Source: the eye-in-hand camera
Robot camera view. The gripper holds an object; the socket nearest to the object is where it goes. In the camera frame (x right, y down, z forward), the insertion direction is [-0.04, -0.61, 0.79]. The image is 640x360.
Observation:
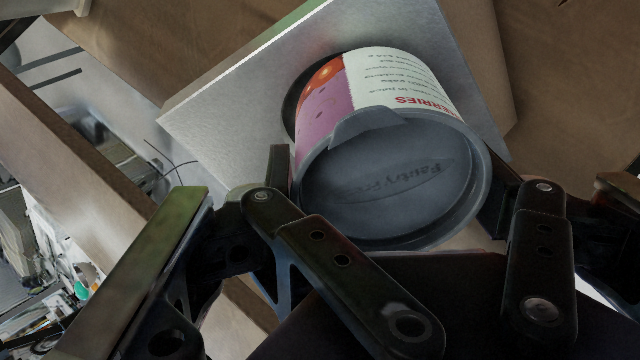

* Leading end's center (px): (367, 114)
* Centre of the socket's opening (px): (353, 121)
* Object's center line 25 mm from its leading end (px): (377, 149)
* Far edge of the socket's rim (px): (367, 178)
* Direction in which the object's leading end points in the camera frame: [-0.06, -0.65, 0.76]
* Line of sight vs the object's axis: 33.1°
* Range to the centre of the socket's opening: 19.2 cm
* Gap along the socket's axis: 5.0 mm
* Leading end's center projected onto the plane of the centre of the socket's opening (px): (366, 109)
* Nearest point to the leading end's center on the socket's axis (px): (355, 127)
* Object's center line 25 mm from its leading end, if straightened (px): (376, 147)
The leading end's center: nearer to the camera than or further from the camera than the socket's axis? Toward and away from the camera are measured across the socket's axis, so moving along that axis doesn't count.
Nearer
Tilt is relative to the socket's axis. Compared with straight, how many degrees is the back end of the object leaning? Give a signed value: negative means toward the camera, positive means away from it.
+2.6°
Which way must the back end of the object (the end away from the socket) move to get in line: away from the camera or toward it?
Toward it
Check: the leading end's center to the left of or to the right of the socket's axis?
Right
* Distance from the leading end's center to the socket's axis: 7.9 mm
